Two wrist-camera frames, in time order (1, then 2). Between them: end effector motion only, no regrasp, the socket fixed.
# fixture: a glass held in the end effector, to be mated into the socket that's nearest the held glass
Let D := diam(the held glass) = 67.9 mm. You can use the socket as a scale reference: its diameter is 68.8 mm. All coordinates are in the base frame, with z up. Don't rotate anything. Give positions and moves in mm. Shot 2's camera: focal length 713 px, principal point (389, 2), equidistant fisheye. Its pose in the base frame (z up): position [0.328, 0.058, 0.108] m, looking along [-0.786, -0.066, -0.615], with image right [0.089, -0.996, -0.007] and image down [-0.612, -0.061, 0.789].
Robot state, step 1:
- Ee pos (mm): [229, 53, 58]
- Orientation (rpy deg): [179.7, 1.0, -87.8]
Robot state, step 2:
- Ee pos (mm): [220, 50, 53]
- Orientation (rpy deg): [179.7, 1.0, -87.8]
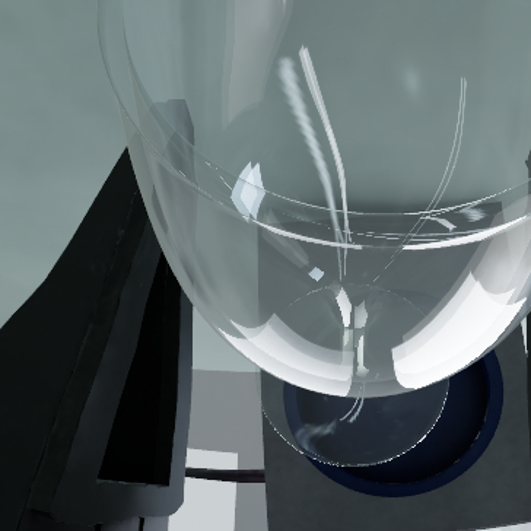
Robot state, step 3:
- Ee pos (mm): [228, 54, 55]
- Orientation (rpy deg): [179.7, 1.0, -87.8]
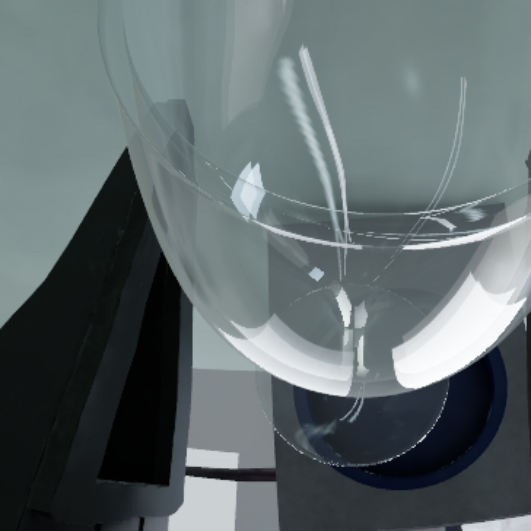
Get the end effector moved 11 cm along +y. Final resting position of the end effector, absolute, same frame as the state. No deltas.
[228, 164, 55]

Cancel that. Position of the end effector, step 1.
[229, 53, 58]
